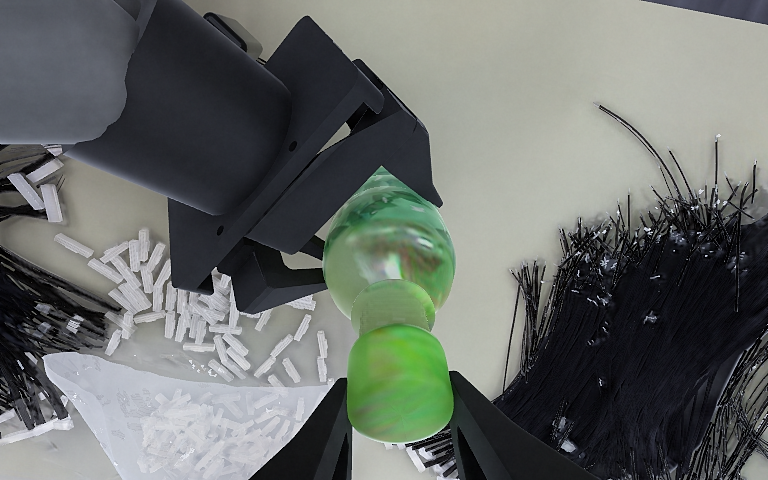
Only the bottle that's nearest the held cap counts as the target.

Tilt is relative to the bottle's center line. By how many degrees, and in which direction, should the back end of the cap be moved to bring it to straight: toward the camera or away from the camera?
8°, toward the camera
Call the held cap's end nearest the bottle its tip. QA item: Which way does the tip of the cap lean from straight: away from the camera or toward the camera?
The tip leans 8° toward the camera.
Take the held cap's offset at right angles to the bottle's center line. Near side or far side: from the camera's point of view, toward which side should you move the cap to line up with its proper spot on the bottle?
Far side
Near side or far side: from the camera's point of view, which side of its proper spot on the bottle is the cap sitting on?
Near side
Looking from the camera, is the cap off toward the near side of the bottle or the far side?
Near side
